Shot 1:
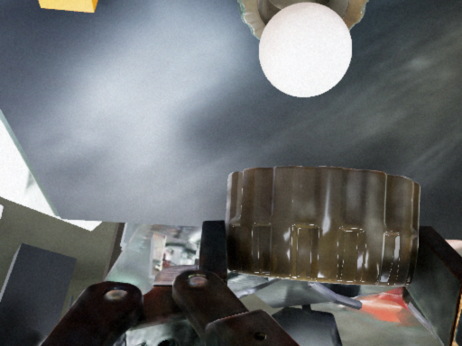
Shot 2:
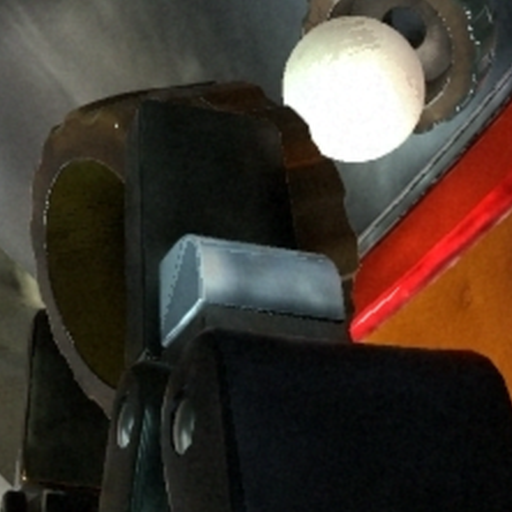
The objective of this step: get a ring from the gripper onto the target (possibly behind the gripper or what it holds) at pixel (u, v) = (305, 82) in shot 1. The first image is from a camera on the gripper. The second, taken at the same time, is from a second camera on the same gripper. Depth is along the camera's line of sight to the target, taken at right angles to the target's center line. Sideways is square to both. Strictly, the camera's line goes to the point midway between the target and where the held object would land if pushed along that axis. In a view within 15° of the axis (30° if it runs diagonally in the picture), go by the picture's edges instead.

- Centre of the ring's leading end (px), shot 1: (320, 181)
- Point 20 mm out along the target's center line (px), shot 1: (305, 121)
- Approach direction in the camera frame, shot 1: [0.08, -0.81, 0.57]
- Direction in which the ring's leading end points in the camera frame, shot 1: [0.07, -0.99, 0.16]
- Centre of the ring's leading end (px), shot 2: (239, 239)
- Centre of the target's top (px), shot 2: (330, 118)
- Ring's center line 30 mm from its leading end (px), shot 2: (107, 275)
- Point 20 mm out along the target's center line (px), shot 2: (299, 157)
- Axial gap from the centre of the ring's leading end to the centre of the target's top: 47 mm
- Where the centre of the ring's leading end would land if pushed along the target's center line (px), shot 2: (323, 135)
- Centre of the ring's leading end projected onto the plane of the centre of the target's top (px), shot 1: (318, 81)
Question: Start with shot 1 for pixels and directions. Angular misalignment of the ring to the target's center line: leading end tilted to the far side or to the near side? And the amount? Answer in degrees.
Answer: Near side, 26°
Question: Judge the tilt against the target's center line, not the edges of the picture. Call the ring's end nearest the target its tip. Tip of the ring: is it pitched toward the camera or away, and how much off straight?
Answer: Toward, 26°
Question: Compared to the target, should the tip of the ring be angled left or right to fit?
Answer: Left.
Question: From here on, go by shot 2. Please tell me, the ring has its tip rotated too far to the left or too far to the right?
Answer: Too far to the right.
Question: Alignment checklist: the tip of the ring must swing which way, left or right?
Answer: left
